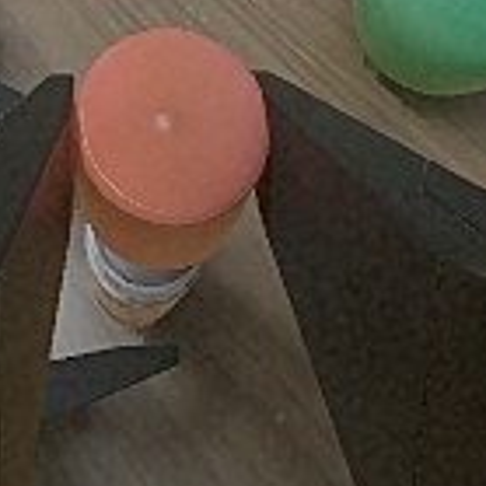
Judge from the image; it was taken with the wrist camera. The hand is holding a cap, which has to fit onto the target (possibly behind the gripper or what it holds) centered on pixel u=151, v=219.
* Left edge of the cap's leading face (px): (76, 173)
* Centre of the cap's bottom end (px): (160, 174)

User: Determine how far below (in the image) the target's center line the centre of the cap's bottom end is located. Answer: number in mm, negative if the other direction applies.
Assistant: -2

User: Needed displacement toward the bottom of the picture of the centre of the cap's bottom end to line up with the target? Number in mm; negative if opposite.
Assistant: 2
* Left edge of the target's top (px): (88, 219)
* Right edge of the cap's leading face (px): (243, 175)
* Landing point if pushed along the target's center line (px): (151, 210)

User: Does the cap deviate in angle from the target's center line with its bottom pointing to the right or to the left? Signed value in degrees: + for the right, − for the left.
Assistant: -0.3
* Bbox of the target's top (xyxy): [88, 154, 212, 292]
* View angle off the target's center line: 9.7°
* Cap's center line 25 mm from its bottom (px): (172, 114)
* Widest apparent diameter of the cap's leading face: 178 px
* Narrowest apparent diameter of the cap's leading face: 167 px
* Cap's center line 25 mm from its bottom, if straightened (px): (172, 130)

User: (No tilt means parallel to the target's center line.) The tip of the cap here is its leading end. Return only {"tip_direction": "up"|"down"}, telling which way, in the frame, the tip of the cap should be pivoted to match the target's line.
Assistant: {"tip_direction": "up"}

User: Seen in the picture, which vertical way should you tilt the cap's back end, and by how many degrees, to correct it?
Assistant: Down, 4.8°
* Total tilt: 4.8°
